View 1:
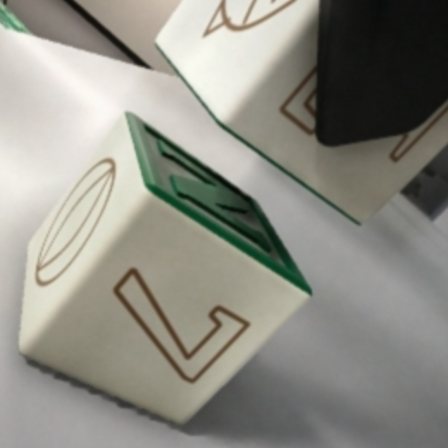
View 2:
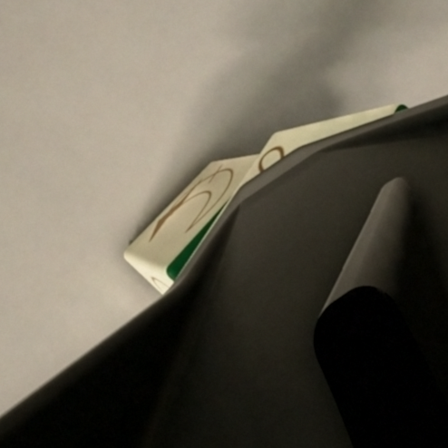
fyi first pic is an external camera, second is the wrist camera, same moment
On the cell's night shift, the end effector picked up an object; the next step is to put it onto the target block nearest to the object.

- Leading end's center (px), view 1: [253, 133]
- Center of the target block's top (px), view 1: [215, 194]
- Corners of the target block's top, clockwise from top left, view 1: [124, 104], [259, 200], [319, 297], [147, 184]
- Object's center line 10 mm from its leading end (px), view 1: [300, 76]
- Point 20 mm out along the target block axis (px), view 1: [310, 82]
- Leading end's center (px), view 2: [291, 255]
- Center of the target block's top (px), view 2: [274, 262]
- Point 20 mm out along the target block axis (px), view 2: [341, 276]
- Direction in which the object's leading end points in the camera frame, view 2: [-0.53, 0.08, 0.85]
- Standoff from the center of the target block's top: 10 mm
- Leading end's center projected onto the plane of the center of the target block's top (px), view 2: [263, 250]
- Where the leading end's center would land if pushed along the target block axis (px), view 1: [210, 184]
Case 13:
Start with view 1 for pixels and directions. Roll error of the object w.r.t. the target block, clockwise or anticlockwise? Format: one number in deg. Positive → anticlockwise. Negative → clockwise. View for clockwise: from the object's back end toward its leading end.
9
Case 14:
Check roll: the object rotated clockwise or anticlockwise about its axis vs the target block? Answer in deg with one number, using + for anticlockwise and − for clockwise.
9
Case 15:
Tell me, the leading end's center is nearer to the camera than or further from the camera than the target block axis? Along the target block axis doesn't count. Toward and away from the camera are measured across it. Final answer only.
Further
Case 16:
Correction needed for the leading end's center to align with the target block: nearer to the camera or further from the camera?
Nearer
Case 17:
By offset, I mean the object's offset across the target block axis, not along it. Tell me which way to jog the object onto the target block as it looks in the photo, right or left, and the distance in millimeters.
Right, 2 millimeters
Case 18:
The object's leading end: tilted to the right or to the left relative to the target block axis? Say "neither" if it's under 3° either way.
neither
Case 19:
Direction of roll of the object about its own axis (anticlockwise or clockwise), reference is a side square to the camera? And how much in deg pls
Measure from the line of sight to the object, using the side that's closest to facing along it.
Anticlockwise, 34°
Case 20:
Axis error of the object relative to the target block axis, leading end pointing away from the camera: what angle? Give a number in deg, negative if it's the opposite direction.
0
